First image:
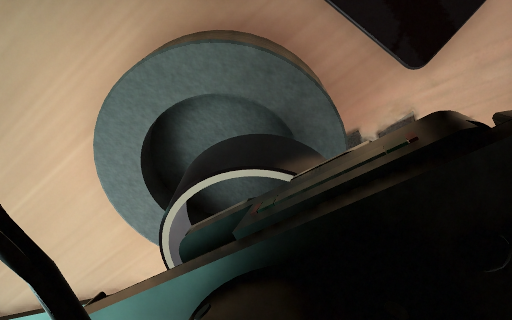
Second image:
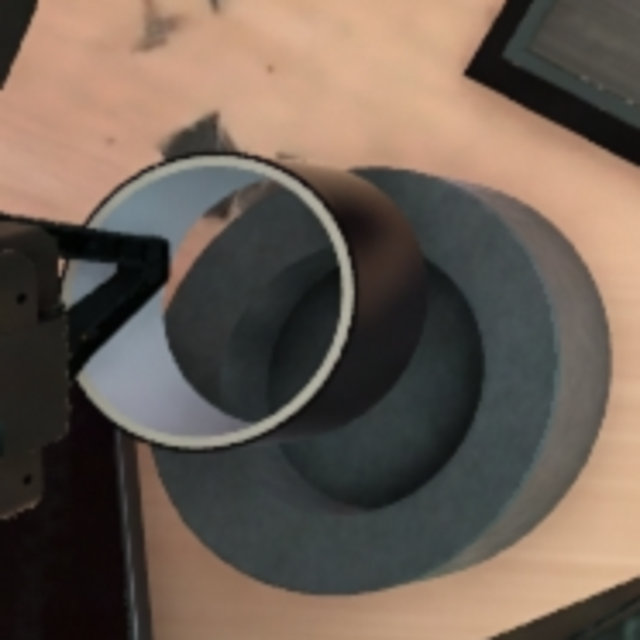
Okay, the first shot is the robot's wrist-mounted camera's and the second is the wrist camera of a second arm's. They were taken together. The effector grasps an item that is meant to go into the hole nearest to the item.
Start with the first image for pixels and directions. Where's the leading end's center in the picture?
[261, 211]
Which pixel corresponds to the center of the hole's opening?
[221, 171]
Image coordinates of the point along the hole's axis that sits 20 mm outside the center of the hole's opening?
[217, 192]
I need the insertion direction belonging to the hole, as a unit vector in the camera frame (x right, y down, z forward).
[0.01, -0.48, 0.88]
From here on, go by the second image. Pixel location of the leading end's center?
[288, 300]
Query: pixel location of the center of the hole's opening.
[351, 376]
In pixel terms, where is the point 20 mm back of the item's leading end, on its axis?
[235, 300]
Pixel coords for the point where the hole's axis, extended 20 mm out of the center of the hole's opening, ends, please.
[301, 377]
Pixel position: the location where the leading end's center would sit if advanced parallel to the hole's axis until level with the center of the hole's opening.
[336, 303]
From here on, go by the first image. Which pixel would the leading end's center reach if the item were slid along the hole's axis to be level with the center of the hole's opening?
[261, 190]
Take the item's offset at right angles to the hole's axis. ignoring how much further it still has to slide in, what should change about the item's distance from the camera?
make it closer
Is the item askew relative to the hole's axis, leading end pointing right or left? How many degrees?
right, 4°
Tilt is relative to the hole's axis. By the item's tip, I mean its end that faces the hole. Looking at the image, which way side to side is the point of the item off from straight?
Right
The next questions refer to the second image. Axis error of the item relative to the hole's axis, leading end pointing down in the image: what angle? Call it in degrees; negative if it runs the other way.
-3
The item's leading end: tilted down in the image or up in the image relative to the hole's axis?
up
